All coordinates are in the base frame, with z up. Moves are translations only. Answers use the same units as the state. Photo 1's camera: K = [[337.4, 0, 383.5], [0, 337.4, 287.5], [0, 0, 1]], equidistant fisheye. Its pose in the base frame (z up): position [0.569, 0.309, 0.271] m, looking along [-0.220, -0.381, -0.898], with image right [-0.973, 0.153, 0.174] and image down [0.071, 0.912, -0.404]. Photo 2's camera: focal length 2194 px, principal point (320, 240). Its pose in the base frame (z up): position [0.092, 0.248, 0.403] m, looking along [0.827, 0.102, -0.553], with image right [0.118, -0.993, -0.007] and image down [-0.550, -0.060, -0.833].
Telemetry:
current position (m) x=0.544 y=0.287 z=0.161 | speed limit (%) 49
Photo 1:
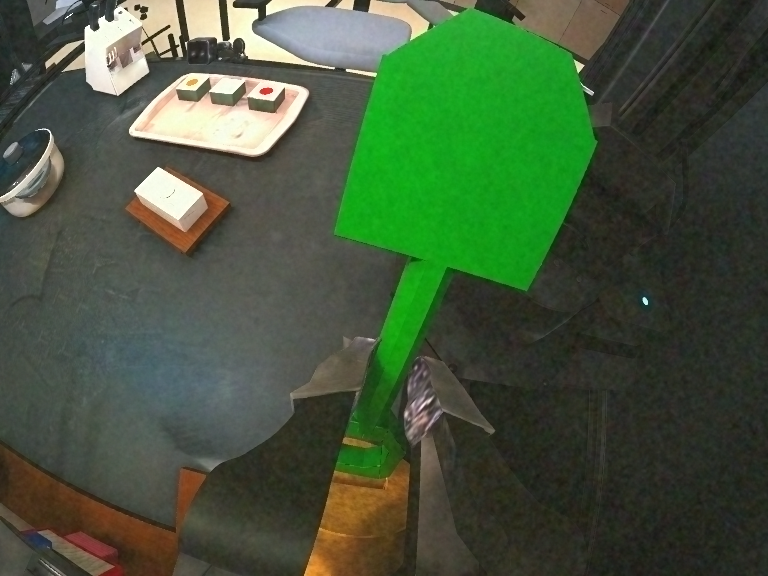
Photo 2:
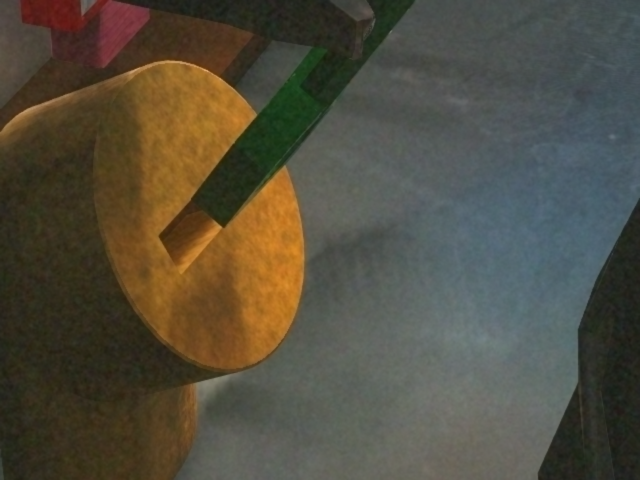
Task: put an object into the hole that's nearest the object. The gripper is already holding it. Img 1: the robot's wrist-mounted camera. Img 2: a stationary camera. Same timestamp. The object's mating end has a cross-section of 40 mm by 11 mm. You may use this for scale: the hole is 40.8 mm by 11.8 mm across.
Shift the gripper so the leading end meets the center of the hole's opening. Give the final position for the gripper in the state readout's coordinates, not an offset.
x=0.544 y=0.296 z=0.151

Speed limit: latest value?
49%

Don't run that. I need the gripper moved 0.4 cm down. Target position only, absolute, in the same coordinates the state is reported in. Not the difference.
x=0.544 y=0.287 z=0.157
